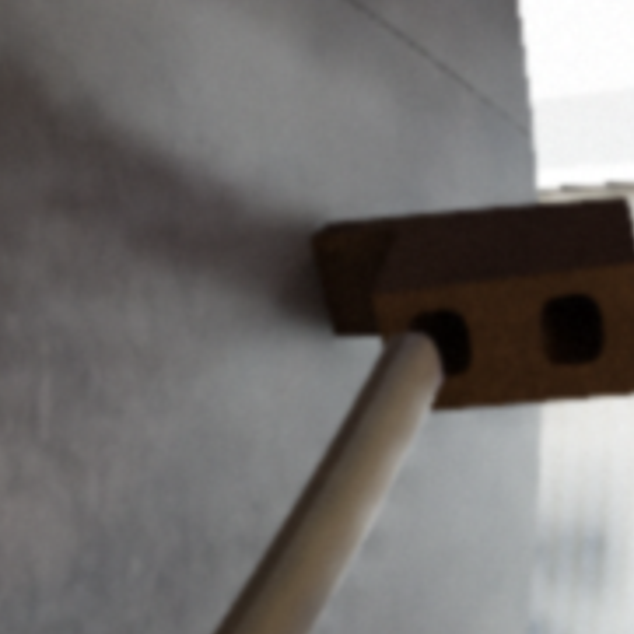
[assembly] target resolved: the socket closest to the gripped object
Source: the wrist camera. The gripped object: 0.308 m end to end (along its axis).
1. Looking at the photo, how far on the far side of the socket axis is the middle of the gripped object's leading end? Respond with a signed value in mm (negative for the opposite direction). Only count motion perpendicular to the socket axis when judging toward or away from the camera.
-4.4

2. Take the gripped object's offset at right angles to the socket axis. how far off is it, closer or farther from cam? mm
closer, 4.4 mm

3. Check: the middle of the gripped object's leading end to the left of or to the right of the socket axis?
left

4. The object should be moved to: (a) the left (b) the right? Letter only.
b

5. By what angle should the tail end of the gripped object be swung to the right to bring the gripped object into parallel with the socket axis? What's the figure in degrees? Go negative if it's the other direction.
8

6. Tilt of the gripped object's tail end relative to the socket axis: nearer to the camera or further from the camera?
further

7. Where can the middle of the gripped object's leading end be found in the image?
(416, 357)

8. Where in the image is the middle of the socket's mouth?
(439, 344)

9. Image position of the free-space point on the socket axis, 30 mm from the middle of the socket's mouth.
(414, 432)

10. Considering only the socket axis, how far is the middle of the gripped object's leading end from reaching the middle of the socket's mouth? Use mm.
15.6 mm

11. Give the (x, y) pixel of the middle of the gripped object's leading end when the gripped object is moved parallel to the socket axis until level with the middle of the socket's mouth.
(429, 316)
